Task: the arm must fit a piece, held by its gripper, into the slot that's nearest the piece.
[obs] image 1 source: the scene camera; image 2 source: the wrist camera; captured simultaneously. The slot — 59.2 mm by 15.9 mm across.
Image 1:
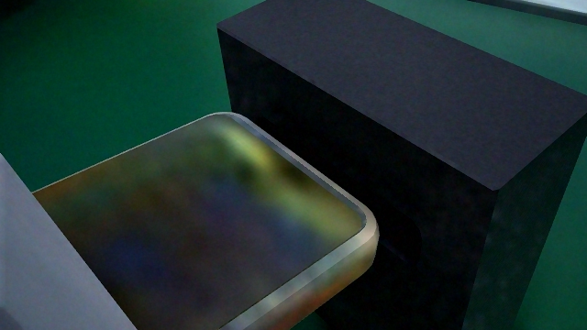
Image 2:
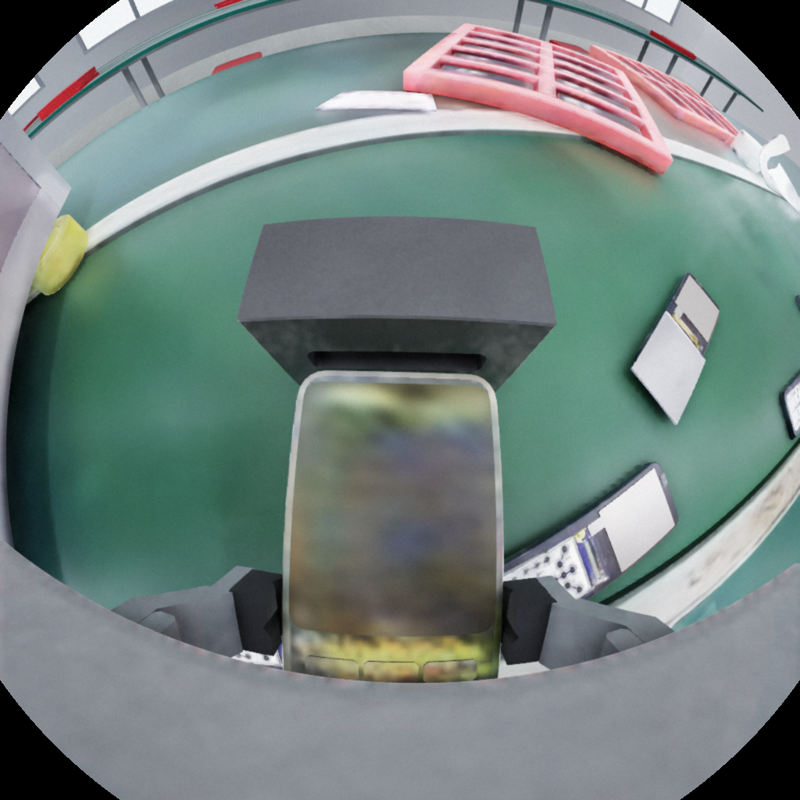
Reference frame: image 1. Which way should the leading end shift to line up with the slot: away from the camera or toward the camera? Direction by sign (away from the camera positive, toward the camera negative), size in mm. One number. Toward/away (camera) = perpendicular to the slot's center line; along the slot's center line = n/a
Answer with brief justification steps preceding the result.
Image 1: leading end at [302, 173], slot at [330, 185]
Image 2: leading end at [397, 377], slot at [396, 361]
Let g be the gap along the axis, d the offset away from image 1's camera, and s the offset downward in image 1
s ≈ -6.2 mm
In image 1 it looks 3.7 mm out along the axis: 0.88 g + 0.48 d + 0.01 s = 3.7
In image 2 it looks 0.4 mm across the axis (right is positive): -0.58 d + 0.82 s = 0.4
Solving: g = 9.4 mm, d = -9.5 mm
So: 9.5
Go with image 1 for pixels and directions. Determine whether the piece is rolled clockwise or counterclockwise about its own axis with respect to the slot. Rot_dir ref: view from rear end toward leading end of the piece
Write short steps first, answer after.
Across its leading end, its midline runs from [238, 125] to [381, 233]
Matched to the slot, that would run from [238, 127] to [381, 231]
So it's rolled about 2° clockwise
So: clockwise
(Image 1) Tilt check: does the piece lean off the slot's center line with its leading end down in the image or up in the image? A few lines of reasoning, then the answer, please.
Leading end at [302, 173]
30 mm back along its center line: [196, 233]
If it were straight, that would be at [198, 243]
The difference has a component of 8.9 px up in the image
At about 4.74 px/mm, that's 8.9 / 4.74 = 1.9 mm
Its rear end leans asin(1.9 / 30) = 4° that way, so its leading end points down in the image
So: down
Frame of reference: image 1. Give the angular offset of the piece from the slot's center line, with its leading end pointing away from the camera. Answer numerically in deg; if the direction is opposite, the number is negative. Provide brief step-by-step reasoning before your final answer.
If it were straight, the piece would be seen about 63° from end-on
It's seen about 58° from end-on
Its rear end leans 63 - 58 = 5° toward the camera, so its leading end points away from the camera
So: 5
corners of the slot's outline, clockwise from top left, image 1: [255, 111], [423, 228], [417, 271], [261, 153]
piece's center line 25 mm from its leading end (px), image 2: [395, 462]
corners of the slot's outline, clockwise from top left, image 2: [303, 351], [489, 354], [479, 371], [315, 368]
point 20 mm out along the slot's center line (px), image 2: [394, 420]
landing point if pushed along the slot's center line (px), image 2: [398, 347]
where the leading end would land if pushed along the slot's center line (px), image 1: [331, 154]
